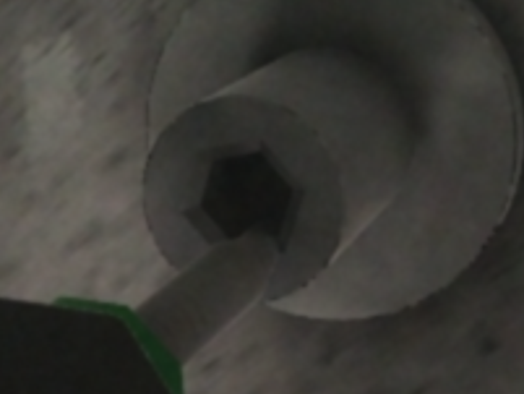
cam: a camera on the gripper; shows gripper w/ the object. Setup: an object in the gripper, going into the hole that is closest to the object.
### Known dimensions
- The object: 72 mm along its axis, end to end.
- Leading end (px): (265, 247)
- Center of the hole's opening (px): (242, 200)
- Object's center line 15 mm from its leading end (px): (196, 306)
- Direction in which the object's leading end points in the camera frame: [0.48, -0.35, 0.80]
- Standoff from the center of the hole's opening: 4 mm
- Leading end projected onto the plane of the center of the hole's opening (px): (276, 237)
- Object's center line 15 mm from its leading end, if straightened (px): (220, 286)

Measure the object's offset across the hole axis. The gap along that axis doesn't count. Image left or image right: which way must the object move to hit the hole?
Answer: Image left

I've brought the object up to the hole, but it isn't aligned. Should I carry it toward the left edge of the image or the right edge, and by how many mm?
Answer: The left edge, 4 mm

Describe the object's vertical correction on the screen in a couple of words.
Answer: Move it up

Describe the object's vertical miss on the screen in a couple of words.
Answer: Too far down

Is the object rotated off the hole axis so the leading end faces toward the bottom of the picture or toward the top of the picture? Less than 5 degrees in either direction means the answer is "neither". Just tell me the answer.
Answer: Up
